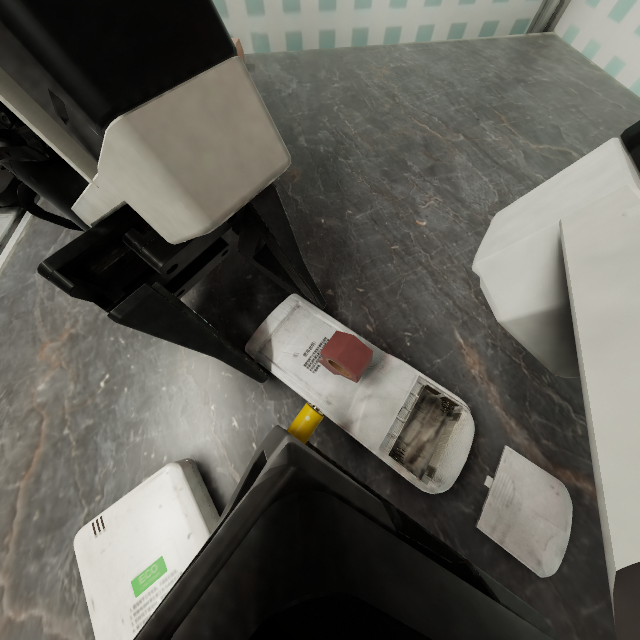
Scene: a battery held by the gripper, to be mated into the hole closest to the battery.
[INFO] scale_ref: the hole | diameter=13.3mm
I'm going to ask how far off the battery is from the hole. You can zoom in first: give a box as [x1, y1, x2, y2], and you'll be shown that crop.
[290, 330, 420, 460]
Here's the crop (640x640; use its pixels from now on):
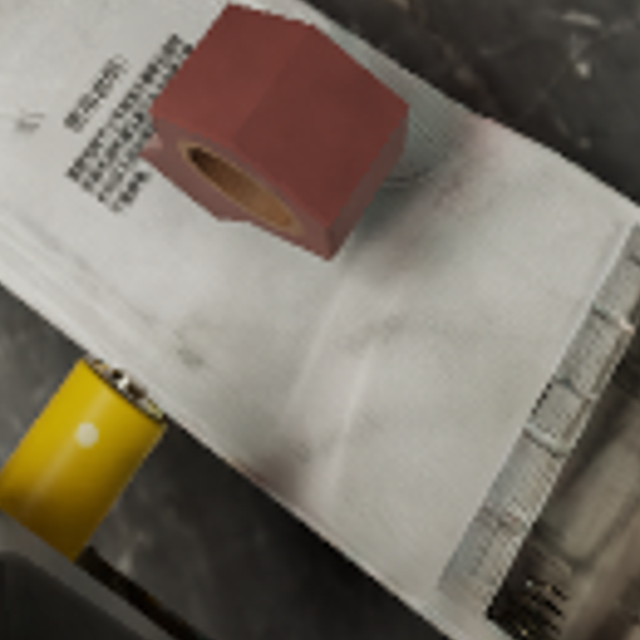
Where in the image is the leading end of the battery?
(133, 377)
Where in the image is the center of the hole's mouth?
(239, 188)
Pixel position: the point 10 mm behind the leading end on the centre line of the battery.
(69, 469)
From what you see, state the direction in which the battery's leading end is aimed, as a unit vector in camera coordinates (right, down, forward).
[0.60, -0.78, 0.17]
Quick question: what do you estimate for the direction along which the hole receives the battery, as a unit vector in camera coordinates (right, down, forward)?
[0.59, -0.74, 0.32]
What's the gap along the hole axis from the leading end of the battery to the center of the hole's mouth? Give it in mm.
21 mm
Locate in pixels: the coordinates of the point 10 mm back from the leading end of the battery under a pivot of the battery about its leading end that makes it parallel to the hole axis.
(68, 472)
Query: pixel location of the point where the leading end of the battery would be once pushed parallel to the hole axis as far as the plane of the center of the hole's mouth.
(260, 193)
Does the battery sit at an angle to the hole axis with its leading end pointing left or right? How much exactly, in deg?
Right, 0.7°
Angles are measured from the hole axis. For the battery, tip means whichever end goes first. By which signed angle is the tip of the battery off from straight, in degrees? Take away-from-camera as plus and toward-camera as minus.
-8.7°
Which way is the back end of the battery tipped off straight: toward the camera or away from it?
The back end is tipped away from the camera.
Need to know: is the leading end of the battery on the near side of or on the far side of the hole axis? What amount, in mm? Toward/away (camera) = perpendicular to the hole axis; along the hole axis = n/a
Hard to tell from this view: probably between 12 mm to the near side and 1 mm to the near side. A closer look or another angle would help.
